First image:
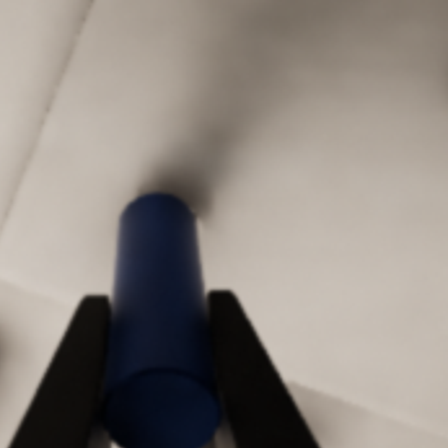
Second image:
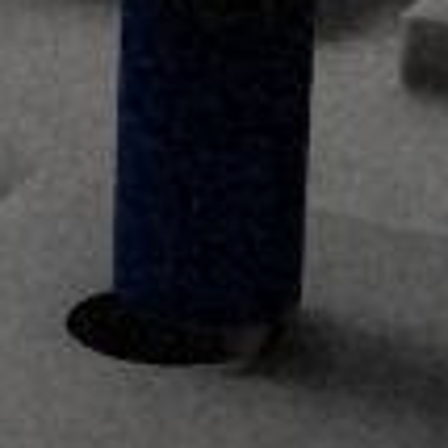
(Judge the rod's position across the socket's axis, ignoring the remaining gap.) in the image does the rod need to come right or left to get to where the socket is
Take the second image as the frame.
left

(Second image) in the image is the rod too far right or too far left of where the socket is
too far right

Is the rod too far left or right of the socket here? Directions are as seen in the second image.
right

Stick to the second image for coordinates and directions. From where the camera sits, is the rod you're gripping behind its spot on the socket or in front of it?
Behind
